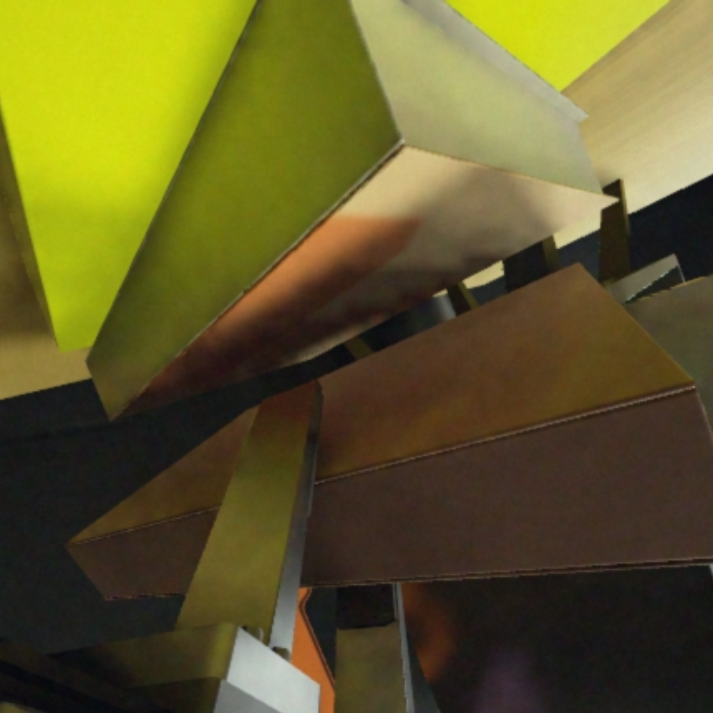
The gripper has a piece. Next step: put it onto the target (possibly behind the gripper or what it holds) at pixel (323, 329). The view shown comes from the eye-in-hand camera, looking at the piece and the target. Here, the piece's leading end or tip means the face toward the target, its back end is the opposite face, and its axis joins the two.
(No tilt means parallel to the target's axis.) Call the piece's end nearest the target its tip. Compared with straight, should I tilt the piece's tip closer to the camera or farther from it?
Farther from the camera.
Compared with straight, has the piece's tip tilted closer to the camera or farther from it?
Closer to the camera.
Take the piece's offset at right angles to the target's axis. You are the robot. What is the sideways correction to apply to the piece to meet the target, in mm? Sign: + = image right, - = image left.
+18.6 mm
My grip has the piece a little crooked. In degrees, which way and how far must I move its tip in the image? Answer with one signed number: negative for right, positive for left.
-7°
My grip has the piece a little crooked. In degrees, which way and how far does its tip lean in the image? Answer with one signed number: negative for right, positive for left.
7°
